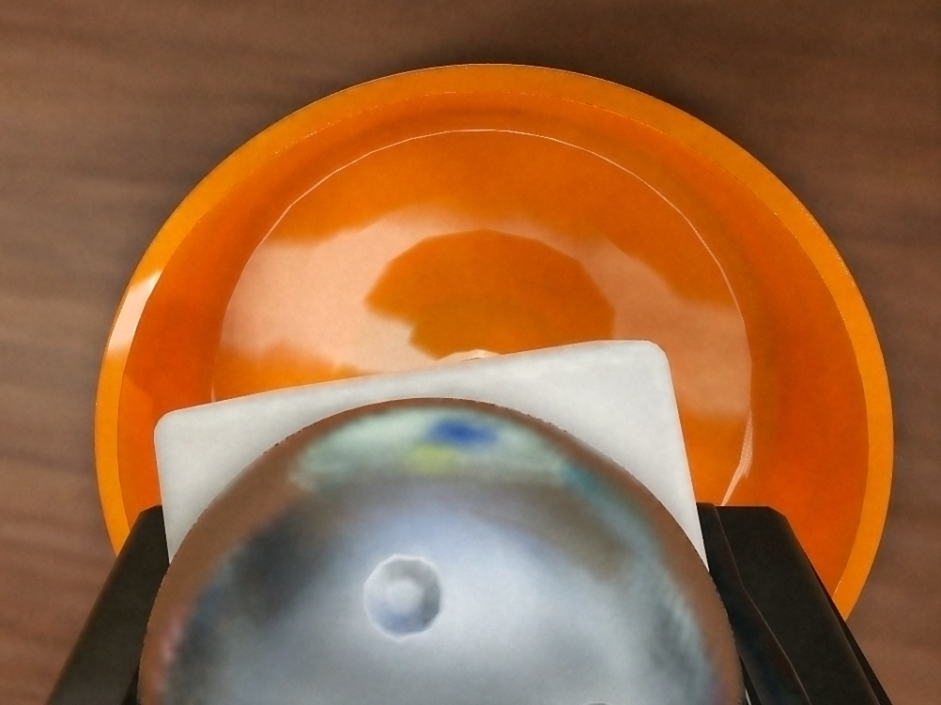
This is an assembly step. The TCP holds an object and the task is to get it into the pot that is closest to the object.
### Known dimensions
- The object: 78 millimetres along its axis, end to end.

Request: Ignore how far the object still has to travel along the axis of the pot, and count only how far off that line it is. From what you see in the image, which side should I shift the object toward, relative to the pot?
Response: The right
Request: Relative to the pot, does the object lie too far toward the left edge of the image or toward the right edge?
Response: It lies too far toward the left edge.
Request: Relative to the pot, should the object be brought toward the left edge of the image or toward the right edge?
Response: It should be brought toward the right edge.
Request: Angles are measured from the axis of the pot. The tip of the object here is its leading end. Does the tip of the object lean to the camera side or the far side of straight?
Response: It leans to the far side, by 19°.
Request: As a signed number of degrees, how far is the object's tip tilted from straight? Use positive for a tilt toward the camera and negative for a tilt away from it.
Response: -19°
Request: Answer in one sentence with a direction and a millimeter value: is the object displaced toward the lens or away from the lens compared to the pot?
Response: It is displaced 0.7 mm away from the lens.
